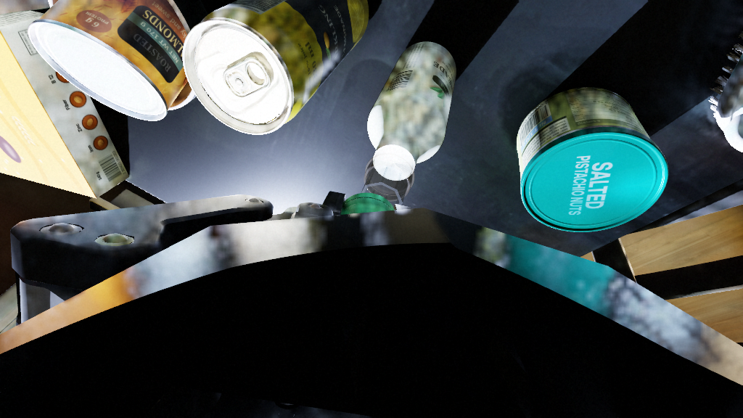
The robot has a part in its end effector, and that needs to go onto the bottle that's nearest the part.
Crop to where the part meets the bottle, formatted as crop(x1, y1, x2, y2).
crop(330, 160, 440, 270)
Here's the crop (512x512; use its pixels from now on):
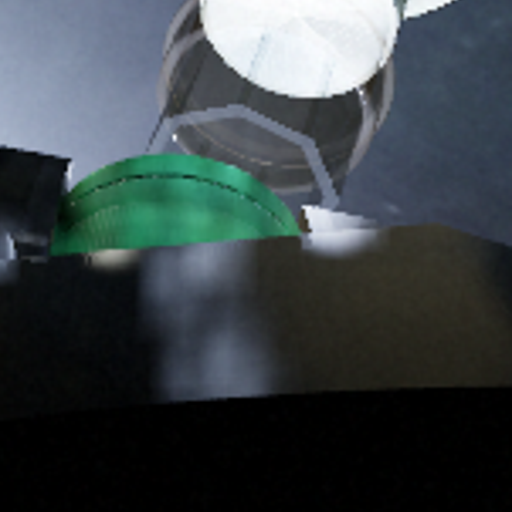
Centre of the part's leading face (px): [175, 255]
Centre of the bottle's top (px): [236, 184]
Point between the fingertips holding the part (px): [168, 280]
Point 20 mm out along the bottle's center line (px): [187, 321]
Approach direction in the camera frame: [0.24, -0.66, 0.71]
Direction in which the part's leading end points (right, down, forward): [0.08, -0.63, 0.77]
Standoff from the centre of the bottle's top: 12.3 mm
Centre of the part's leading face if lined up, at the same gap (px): [207, 265]

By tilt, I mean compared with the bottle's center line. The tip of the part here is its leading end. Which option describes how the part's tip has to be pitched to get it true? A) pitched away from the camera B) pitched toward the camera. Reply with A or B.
B

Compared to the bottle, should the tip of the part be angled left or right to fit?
Right.

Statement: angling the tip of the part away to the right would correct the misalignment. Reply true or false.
true
